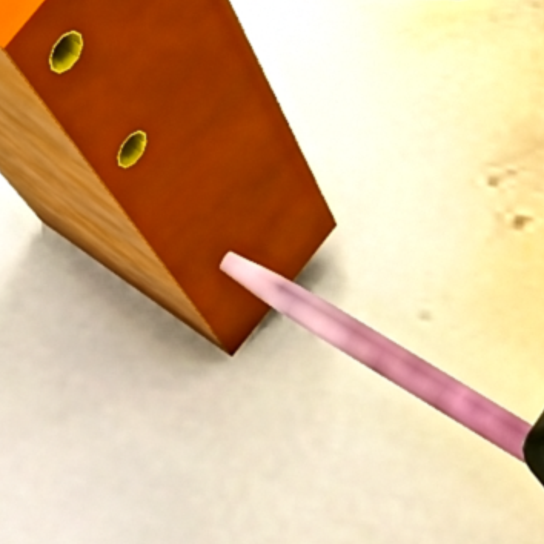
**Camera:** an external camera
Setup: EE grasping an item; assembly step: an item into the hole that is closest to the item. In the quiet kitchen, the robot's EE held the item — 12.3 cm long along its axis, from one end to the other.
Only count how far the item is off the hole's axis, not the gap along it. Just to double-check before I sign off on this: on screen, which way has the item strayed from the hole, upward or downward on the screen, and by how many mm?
Downward, 5.2 mm

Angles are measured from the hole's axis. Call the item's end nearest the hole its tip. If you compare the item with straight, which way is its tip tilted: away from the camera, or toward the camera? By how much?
Toward the camera, 11 degrees

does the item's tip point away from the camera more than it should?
no

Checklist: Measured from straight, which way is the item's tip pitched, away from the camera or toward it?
The tip is pitched 11° toward the camera.

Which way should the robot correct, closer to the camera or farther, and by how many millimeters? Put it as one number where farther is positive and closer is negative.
+2.5 mm

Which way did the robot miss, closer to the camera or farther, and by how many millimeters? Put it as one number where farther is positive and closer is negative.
-2.5 mm

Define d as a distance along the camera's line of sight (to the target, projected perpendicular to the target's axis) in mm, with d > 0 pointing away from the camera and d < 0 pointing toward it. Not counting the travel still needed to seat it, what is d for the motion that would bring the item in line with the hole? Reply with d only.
2.5
